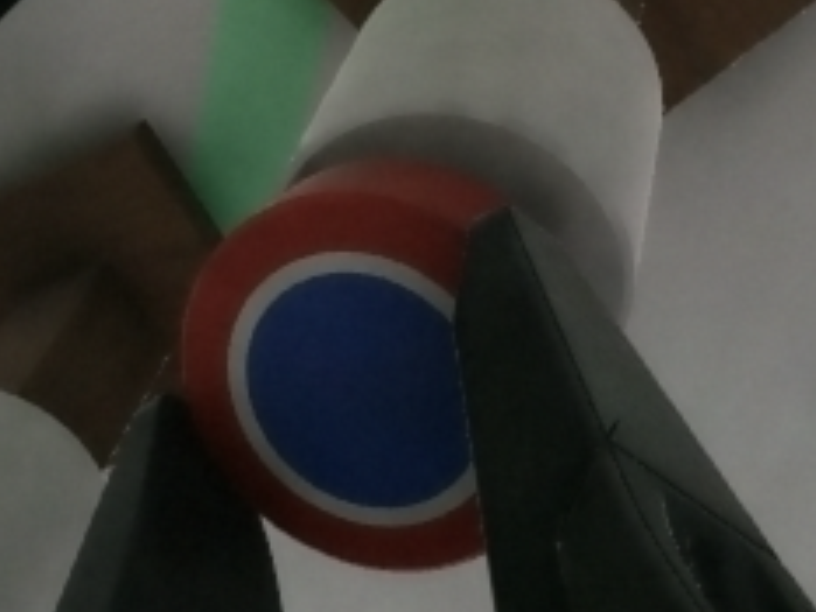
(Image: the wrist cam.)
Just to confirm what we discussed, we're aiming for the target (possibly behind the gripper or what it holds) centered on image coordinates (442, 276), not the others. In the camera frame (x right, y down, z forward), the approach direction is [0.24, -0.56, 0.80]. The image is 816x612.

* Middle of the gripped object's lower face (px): (408, 344)
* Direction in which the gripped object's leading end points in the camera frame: [0.38, -0.37, 0.85]
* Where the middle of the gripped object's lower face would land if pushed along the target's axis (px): (421, 307)
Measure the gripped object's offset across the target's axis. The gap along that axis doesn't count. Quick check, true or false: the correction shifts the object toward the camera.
True
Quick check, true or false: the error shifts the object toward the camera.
False
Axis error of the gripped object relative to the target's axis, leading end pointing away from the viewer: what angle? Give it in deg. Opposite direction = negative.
8
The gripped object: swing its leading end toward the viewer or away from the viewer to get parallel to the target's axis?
Toward
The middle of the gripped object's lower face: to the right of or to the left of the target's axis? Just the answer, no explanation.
Left
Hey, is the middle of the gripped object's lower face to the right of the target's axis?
No
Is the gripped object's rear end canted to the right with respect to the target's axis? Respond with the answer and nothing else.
No
